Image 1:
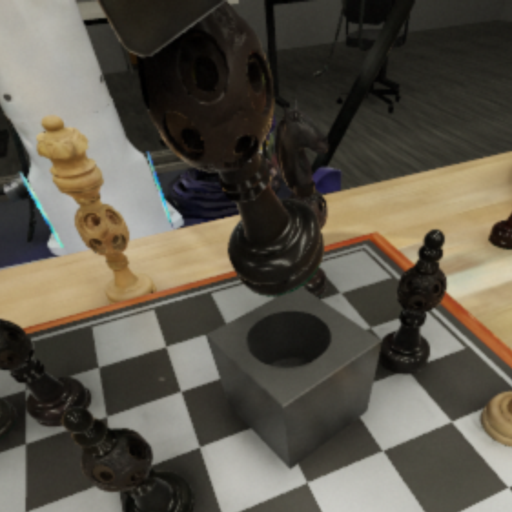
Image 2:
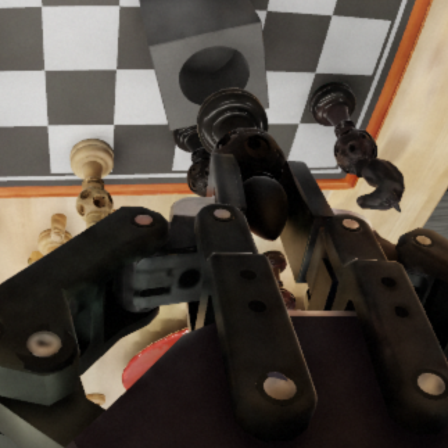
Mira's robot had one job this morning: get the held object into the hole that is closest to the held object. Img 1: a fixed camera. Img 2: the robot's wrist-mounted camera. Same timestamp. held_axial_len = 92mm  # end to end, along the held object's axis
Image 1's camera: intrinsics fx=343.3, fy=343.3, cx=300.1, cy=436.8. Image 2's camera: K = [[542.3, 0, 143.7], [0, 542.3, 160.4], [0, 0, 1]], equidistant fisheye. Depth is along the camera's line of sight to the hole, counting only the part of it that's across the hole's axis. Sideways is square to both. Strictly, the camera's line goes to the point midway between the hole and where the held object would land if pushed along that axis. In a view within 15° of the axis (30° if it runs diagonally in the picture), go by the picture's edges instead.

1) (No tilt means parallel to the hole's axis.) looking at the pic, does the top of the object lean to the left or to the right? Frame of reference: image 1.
left
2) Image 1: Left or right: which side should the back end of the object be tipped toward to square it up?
Right
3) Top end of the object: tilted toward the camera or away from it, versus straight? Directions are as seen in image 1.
Toward
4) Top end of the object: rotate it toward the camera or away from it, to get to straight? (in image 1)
Away
